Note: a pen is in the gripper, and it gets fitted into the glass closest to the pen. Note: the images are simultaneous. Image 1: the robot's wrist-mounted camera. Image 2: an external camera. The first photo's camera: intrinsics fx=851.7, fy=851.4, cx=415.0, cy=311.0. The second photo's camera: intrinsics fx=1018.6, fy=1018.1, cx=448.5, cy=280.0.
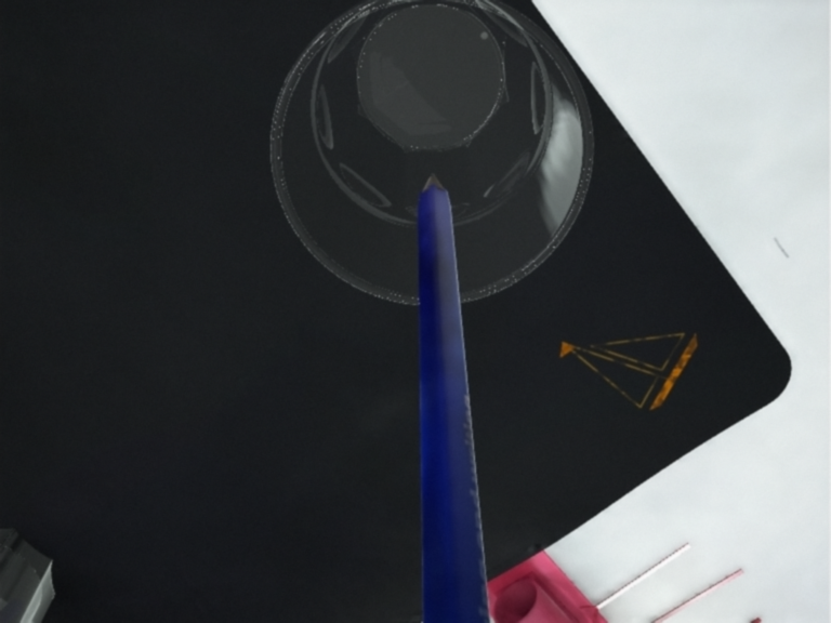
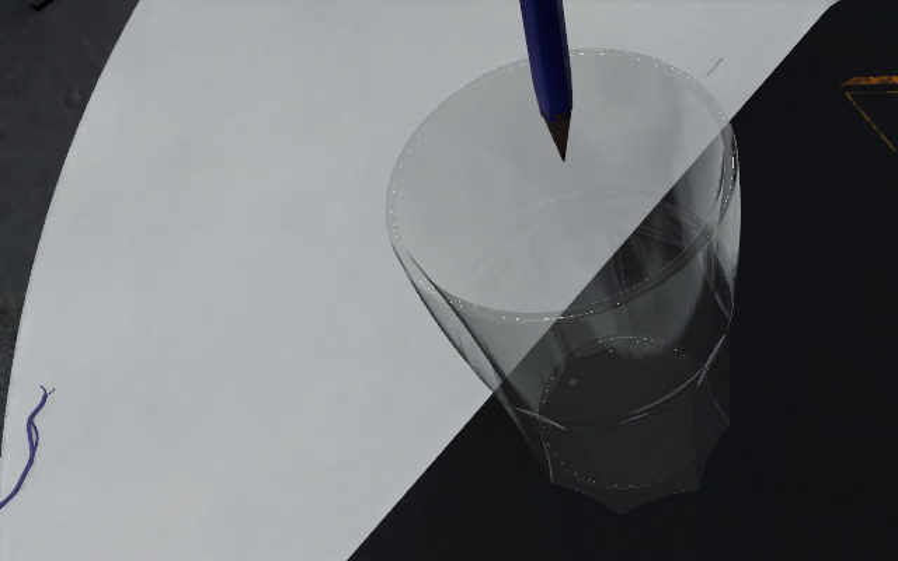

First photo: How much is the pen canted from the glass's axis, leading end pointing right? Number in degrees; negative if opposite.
-1
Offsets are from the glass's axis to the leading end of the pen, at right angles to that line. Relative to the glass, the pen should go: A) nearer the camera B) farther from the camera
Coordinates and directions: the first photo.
A
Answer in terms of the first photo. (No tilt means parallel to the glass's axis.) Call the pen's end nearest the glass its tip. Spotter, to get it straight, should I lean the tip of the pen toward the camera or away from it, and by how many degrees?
Away from the camera, 5°
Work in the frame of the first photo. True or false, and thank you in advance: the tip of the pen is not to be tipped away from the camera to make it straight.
False
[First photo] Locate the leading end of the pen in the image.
(432, 174)
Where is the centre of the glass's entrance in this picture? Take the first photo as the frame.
(431, 160)
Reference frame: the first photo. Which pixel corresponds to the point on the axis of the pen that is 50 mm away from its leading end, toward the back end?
(437, 271)
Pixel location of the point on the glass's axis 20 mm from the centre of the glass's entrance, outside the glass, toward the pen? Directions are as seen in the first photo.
(431, 184)
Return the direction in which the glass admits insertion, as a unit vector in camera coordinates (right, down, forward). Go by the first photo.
[0.01, -0.42, 0.91]
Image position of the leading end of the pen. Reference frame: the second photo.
(563, 161)
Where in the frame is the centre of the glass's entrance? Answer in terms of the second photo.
(552, 171)
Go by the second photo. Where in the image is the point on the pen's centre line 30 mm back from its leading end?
(548, 53)
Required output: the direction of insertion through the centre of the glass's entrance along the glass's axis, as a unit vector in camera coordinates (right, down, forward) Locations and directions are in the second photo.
[0.28, 0.57, 0.77]
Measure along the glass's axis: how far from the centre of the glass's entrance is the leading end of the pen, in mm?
1.8 mm
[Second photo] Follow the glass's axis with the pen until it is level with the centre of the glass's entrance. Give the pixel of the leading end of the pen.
(565, 166)
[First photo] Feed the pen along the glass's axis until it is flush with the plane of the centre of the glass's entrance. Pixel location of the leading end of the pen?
(432, 171)
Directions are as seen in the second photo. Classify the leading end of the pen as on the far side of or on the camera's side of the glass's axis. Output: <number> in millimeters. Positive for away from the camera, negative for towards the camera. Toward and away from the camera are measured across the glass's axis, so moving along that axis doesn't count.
0.2
